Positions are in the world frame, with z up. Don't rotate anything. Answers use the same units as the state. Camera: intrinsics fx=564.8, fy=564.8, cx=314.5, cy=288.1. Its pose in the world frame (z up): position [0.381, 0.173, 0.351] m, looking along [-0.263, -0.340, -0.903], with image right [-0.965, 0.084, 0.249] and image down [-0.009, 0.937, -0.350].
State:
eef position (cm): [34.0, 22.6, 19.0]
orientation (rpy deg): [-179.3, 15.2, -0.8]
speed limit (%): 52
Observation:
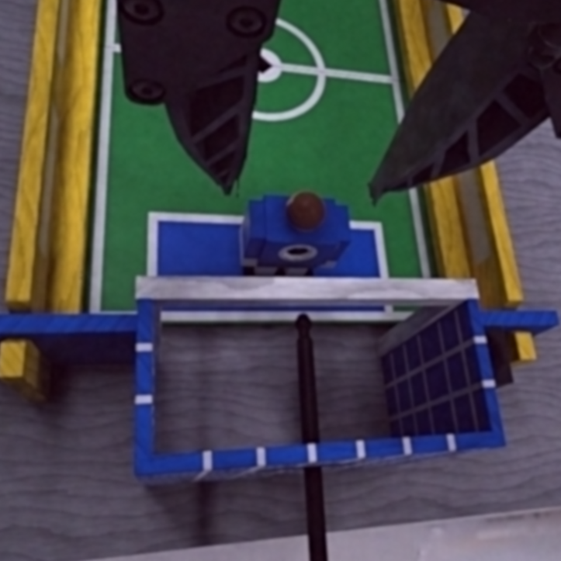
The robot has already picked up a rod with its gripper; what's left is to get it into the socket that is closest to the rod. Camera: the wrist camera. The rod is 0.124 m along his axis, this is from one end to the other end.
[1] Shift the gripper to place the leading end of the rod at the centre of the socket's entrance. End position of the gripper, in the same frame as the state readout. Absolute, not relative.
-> [34.0, 20.5, 18.9]
